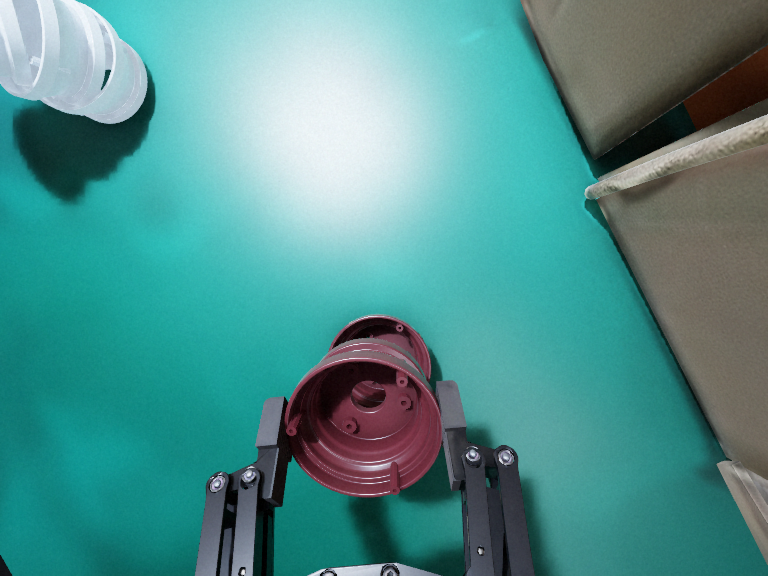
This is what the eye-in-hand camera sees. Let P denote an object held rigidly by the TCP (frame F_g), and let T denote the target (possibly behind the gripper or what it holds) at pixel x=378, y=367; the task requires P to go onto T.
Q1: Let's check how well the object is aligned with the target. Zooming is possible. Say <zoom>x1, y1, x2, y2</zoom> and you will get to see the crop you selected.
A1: <zoom>230, 240, 470, 480</zoom>
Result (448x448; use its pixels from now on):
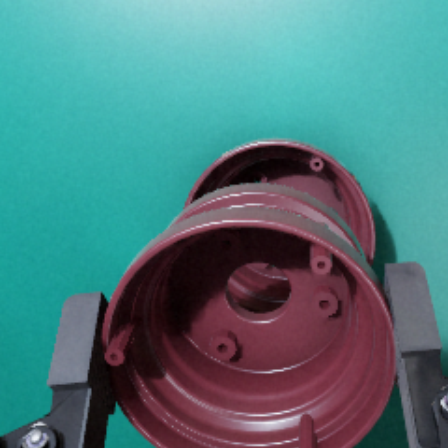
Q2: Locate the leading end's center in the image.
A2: (259, 284)
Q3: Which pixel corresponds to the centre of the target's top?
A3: (276, 238)
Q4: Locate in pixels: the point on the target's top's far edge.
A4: (248, 330)
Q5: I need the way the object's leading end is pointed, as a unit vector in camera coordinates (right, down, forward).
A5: [0.04, -0.23, 0.97]
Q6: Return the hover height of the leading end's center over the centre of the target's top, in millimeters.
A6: 37
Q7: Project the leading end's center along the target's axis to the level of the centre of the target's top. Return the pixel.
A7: (274, 237)
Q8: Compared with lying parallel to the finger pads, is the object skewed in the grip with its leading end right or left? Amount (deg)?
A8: 2° right
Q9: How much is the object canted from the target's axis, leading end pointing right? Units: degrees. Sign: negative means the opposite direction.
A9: -4
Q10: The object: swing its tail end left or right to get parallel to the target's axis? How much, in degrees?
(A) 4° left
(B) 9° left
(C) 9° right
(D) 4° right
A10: A
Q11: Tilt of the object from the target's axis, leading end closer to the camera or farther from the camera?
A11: closer
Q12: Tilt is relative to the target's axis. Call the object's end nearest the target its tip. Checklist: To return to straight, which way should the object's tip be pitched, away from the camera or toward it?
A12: The tip should be pitched 8° away from the camera.
